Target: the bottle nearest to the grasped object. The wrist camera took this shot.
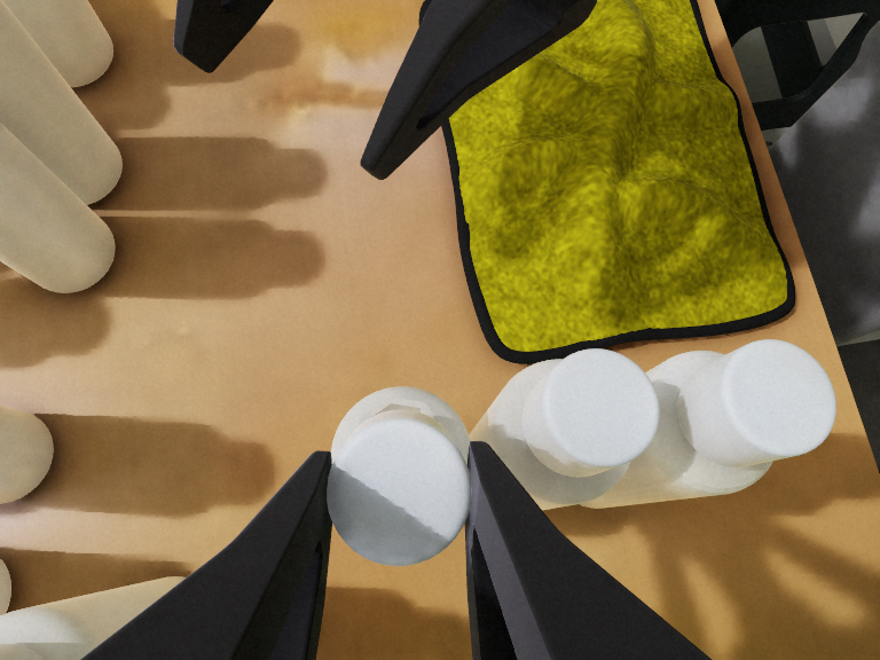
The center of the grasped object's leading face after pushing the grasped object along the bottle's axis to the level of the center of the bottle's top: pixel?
(400, 472)
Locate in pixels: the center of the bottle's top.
(400, 442)
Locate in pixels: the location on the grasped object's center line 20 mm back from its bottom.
(399, 490)
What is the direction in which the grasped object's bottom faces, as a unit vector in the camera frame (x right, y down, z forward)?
[-0.05, 0.06, 1.00]
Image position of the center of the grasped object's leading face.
(400, 471)
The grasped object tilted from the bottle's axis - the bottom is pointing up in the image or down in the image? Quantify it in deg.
up, 13°
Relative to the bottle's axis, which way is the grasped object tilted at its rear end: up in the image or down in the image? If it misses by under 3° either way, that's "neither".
down
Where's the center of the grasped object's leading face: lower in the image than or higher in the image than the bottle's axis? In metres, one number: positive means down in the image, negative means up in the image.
0.006
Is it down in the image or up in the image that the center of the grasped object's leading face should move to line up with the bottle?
up
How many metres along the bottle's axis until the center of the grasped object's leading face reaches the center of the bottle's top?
Hard to tell from nearly end-on: probably 0.000 to 0.013 m. A side view would help.
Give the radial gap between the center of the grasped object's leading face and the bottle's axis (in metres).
0.006 m
